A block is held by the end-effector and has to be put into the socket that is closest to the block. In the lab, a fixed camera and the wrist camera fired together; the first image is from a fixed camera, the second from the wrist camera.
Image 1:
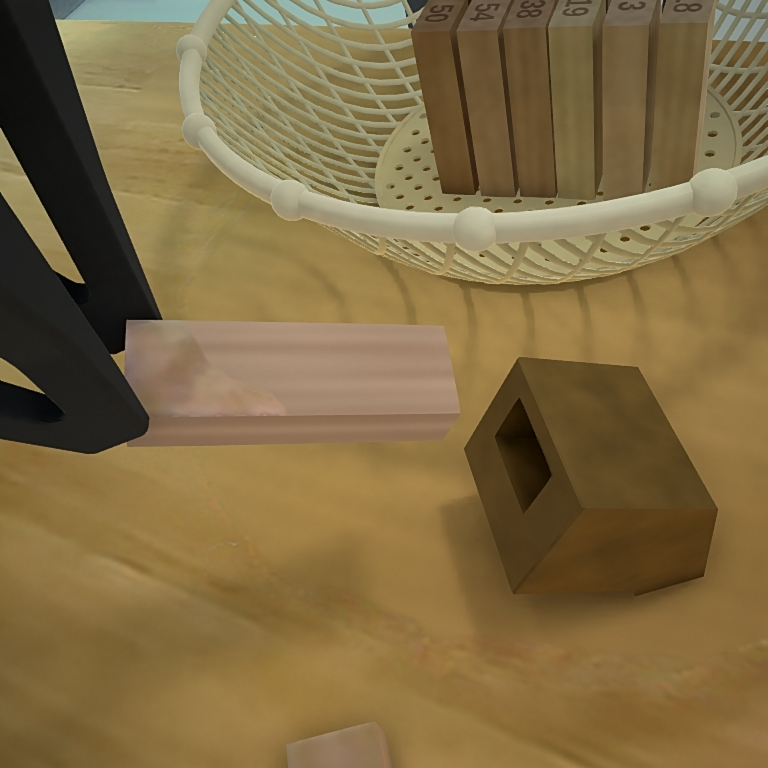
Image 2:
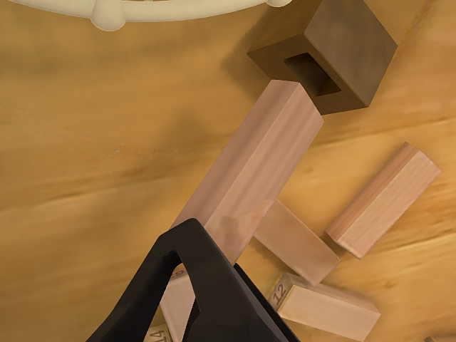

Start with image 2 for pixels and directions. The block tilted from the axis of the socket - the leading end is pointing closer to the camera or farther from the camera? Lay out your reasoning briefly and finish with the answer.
Leading end at (298, 100)
50 mm back along its center line: (224, 212)
If it were straight, that would be at (235, 215)
The difference has a component of 3.9 px farther from the camera
At about 0.9 px/mm, that's 3.9 / 0.9 = 4.3 mm
Its back end leans asin(4.3 / 50) = 5° that way, so its leading end points closer to the camera
So: Closer

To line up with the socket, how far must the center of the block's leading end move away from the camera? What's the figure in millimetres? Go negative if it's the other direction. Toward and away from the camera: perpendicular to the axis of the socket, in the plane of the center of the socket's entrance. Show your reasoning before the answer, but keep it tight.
Image 2: leading end at (298, 100), socket at (311, 75)
Image 1: leading end at (443, 383), socket at (521, 454)
Let g be the gap along the axis, d the offset away from image 2's camera, and s the offset to the right in image 2
s ≈ 0.1 mm
In image 2 it looks 9.9 mm out along the axis: 0.82 g + 0.57 d = 9.9
In image 1 it looks -15.0 mm across the axis (down is positive): 0.95 d + 0.33 s = -15.0
Solving: g = 23.1 mm, d = -15.8 mm
So: 15.8

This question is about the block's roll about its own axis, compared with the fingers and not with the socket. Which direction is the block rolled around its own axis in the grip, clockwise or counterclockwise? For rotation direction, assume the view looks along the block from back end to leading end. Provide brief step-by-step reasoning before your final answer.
Across its leading end, its midline runs from (285, 80) to (311, 118)
Square in the fingers, that would run from (282, 80) to (314, 119)
So it's rolled about 8° clockwise
So: Clockwise

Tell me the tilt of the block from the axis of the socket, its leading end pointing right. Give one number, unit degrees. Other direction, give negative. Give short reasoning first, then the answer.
Leading end at (298, 100)
50 mm back along its center line: (224, 212)
If it were straight, that would be at (235, 215)
The difference has a component of 11.3 px left
At about 3.0 px/mm, that's 11.3 / 3.0 = 3.8 mm
Its back end leans asin(3.8 / 50) = 4° that way, so its leading end points right
So: 4

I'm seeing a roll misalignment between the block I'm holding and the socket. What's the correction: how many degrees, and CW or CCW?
14° CCW

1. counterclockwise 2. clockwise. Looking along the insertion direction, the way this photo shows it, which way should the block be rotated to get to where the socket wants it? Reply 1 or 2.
1
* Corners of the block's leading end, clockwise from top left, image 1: (445, 325), (462, 413), (442, 440), (427, 356)
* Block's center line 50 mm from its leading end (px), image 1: (209, 383)
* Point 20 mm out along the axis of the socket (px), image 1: (443, 451)
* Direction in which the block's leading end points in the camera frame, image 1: [0.96, 0.00, 0.27]
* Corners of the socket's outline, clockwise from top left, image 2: (281, 59), (307, 51), (342, 91), (315, 96)
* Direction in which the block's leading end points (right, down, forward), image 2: [0.54, -0.80, 0.28]
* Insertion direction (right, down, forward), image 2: [0.46, -0.81, 0.36]
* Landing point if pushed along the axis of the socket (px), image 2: (323, 54)
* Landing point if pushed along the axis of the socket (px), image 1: (534, 389)

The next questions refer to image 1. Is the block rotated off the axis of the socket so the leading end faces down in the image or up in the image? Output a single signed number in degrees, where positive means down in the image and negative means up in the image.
-4

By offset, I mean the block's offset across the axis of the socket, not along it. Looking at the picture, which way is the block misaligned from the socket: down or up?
Up

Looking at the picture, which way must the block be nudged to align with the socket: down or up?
Down
